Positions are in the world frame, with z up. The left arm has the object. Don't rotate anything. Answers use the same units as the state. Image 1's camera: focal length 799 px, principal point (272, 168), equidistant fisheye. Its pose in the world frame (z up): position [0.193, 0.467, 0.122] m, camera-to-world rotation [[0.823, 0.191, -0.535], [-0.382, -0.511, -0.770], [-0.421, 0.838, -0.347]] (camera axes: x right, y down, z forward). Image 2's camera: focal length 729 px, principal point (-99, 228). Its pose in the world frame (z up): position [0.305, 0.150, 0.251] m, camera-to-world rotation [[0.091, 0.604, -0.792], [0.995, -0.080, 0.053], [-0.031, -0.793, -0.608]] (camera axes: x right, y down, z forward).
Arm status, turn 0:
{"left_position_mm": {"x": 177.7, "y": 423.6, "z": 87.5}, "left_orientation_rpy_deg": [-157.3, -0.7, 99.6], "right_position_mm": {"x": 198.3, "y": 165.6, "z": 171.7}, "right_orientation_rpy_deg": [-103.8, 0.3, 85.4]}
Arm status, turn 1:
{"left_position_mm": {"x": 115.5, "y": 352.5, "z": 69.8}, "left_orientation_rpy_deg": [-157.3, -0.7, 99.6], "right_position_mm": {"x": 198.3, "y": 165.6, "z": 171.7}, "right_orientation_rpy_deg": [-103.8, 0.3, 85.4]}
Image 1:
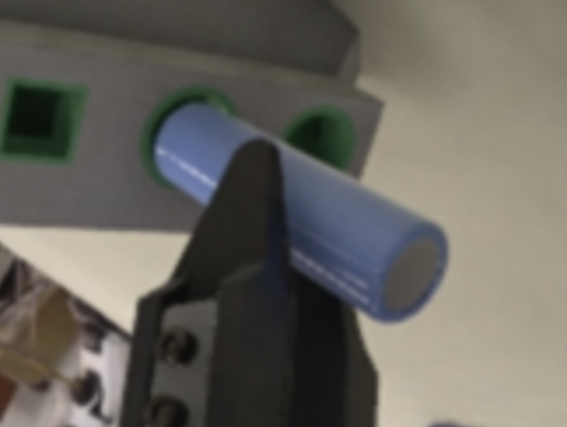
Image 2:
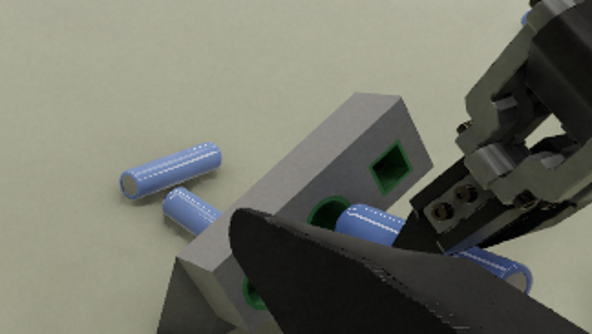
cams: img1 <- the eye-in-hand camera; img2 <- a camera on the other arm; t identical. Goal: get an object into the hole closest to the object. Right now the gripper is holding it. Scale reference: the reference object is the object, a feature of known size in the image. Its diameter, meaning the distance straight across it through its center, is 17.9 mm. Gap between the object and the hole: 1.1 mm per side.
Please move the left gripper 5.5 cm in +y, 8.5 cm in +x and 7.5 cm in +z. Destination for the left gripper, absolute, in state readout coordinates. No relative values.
{"x": 200.5, "y": 407.5, "z": 144.8}
